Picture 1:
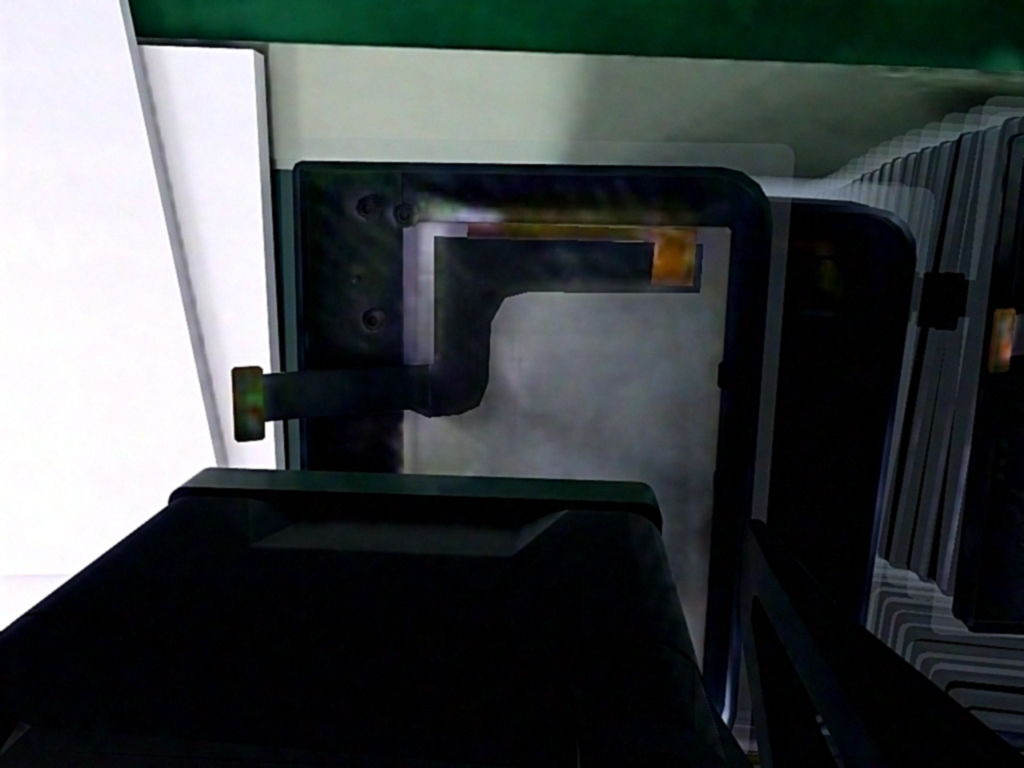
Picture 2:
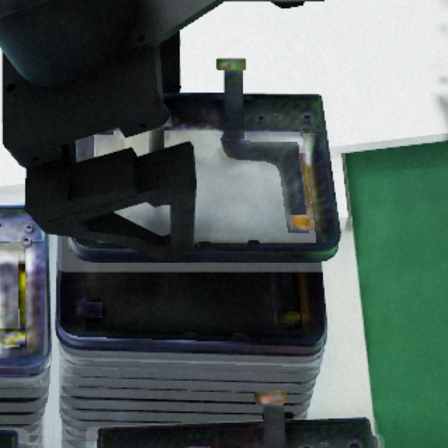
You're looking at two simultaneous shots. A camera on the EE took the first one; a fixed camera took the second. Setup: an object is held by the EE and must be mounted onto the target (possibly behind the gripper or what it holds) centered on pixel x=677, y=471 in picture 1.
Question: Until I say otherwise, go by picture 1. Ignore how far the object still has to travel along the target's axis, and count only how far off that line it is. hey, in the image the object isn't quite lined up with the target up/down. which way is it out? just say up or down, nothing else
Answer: up
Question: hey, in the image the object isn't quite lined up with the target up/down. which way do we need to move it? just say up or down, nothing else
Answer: down
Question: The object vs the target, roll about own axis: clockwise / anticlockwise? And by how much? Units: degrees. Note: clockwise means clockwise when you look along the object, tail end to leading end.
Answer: anticlockwise, 2°
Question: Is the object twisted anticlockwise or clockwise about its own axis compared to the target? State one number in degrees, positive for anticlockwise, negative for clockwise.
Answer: +2
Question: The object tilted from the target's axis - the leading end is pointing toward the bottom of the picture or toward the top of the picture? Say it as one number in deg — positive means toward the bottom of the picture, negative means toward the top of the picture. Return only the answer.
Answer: -1
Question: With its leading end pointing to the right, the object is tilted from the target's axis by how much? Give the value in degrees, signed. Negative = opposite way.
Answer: -1
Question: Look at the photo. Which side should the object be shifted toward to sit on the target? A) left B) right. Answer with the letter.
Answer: B
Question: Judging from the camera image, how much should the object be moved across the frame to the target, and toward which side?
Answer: 33 mm toward the right
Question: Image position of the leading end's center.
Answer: (525, 463)
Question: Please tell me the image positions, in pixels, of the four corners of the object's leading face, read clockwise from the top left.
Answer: (279, 137), (795, 144), (747, 758), (297, 732)
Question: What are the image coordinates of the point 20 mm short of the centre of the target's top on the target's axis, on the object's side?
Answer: (688, 498)
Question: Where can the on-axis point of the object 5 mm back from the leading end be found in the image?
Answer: (524, 470)
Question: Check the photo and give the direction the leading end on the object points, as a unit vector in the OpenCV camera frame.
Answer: [0.07, -0.18, 0.98]
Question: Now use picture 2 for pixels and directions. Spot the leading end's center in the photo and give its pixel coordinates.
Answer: (199, 180)
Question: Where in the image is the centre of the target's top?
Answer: (191, 259)
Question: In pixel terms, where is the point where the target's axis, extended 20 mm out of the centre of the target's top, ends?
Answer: (195, 232)
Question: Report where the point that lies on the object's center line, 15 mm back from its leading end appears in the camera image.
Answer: (202, 160)
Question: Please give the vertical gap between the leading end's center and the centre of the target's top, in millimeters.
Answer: 15 mm
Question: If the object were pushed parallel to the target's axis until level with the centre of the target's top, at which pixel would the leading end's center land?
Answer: (196, 201)
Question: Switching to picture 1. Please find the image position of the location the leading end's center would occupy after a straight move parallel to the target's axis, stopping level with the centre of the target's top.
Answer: (530, 446)
